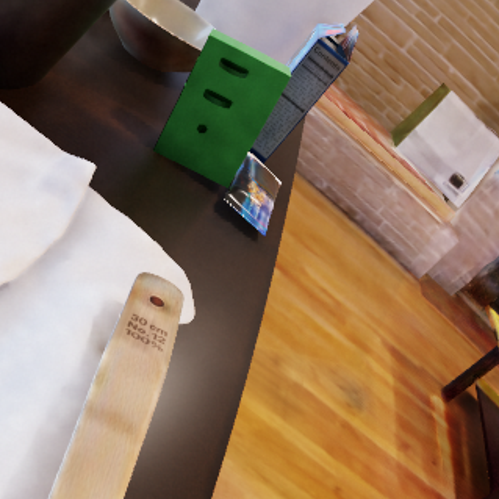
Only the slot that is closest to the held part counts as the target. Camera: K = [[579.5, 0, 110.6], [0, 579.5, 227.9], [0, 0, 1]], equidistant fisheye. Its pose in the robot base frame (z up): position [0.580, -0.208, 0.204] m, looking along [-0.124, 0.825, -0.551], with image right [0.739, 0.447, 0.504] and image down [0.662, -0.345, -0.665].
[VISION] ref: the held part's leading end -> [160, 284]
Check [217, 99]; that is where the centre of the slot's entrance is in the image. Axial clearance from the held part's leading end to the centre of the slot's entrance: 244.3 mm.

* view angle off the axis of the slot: 18°
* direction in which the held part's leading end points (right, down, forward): [0.22, -0.38, 0.90]
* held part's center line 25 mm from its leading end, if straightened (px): [148, 320]
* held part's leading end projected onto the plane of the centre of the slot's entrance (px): [215, 105]

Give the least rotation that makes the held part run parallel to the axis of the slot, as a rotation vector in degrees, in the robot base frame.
[7, 2, 3]

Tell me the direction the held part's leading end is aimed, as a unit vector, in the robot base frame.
[-0.20, 0.97, -0.13]

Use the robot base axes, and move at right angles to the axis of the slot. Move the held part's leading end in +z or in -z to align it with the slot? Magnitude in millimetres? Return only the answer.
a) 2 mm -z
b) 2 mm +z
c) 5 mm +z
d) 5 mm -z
c

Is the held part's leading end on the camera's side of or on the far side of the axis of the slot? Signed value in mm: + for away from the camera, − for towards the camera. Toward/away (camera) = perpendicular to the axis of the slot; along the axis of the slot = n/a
+5

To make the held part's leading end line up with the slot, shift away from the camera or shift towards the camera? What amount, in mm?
5 mm towards

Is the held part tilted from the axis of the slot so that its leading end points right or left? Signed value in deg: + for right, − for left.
0

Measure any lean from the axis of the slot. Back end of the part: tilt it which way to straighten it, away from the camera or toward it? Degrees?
Away from the camera, 8°

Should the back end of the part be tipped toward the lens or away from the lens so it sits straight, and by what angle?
Away from the lens, 8°
